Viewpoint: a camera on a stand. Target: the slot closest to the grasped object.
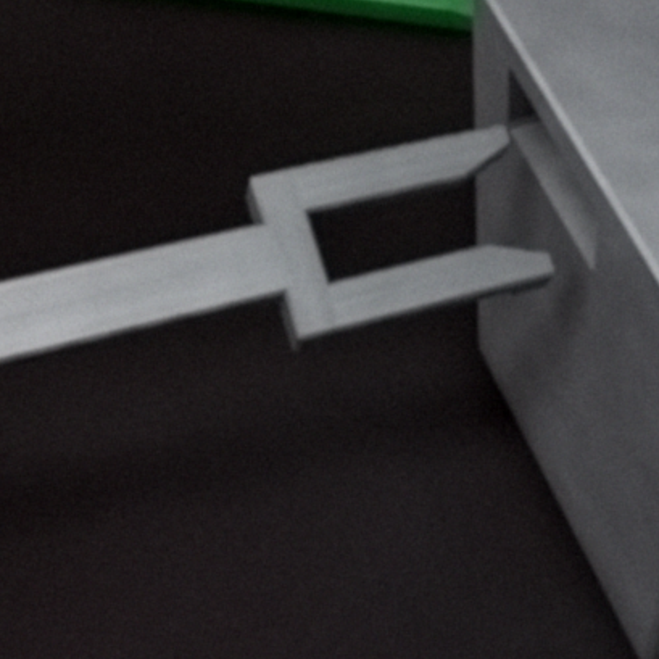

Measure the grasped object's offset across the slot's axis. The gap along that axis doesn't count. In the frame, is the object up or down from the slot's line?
It's down from the line in the frame.

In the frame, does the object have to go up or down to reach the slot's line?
It has to go up in the frame.

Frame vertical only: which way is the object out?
Toward the bottom

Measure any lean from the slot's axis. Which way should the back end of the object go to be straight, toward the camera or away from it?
Away from the camera, by 4°.

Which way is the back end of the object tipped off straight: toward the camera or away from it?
The back end is tipped toward the camera.

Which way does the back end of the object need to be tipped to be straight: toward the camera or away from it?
The back end needs to be tipped away from the camera.

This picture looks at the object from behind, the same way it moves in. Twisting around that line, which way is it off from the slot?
Clockwise.

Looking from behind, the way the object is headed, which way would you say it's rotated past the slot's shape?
Clockwise.

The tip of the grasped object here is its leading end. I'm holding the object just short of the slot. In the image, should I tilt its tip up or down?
Up
